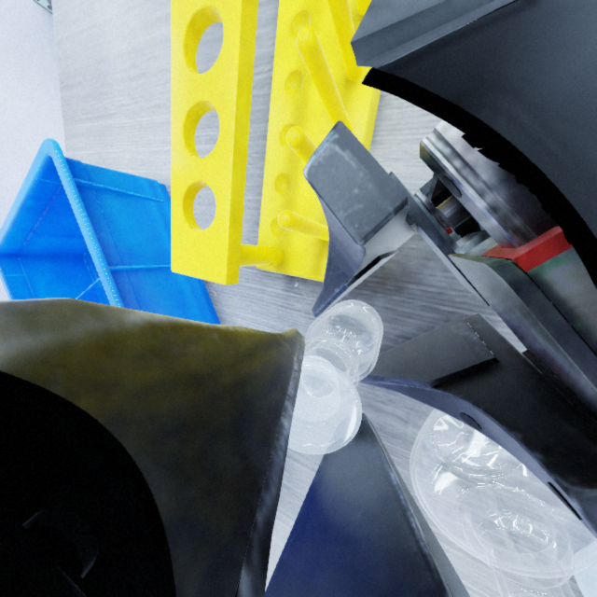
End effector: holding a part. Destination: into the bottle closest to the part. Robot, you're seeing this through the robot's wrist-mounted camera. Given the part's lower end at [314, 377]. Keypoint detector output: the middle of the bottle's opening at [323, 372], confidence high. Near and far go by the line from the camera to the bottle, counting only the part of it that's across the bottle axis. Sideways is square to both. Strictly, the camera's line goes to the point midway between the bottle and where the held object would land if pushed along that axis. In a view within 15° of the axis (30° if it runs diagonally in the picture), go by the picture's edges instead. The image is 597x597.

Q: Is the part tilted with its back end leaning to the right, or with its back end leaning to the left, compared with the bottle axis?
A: right
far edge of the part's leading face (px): [303, 394]
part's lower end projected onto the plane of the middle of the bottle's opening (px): [318, 370]
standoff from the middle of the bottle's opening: 6.4 mm
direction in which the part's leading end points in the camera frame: [0.19, -0.20, 0.96]
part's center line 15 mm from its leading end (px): [309, 397]
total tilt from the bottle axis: 13 degrees
